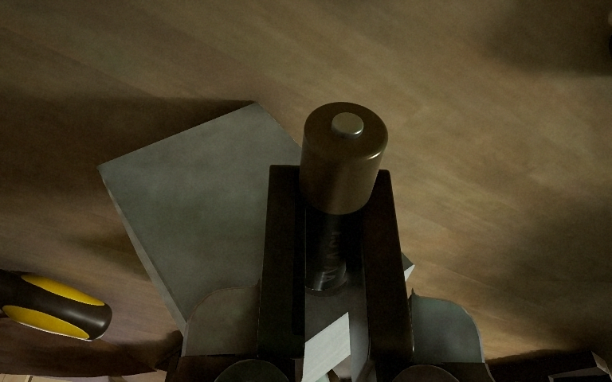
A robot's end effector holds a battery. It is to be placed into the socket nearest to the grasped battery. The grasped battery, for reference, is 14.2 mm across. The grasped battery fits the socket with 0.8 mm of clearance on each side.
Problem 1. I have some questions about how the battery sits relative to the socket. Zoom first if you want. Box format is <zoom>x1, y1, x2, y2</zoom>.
<zoom>160, 100, 390, 330</zoom>
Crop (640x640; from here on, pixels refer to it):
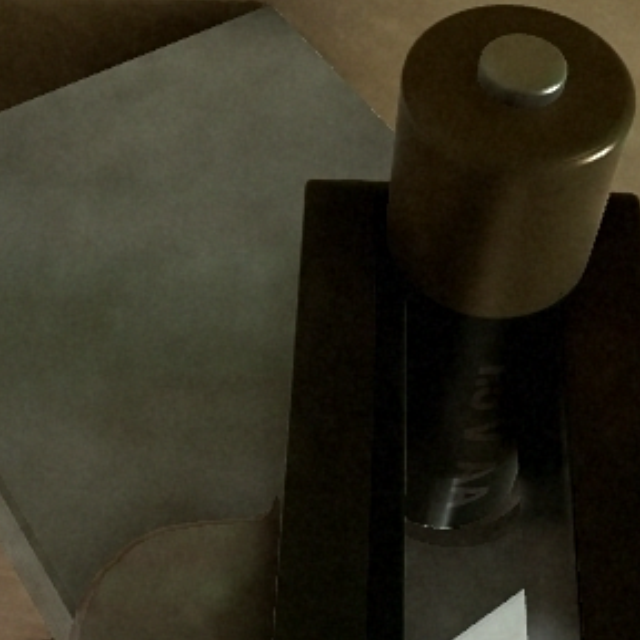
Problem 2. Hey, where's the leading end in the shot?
(438, 462)
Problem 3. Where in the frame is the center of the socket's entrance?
(450, 450)
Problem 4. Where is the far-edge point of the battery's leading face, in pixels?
(452, 397)
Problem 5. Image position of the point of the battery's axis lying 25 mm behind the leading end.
(471, 308)
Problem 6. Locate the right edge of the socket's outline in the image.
(533, 469)
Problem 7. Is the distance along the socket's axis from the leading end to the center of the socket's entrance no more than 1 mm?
yes
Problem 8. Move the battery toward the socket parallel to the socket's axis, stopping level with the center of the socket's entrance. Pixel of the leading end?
(437, 466)
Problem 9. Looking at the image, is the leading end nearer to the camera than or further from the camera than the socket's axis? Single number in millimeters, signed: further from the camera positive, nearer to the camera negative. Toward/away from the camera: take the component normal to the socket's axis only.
-1.8
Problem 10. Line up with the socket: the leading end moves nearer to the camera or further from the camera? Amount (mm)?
1.8 mm further
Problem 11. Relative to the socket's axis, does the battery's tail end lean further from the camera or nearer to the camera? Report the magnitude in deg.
1° nearer
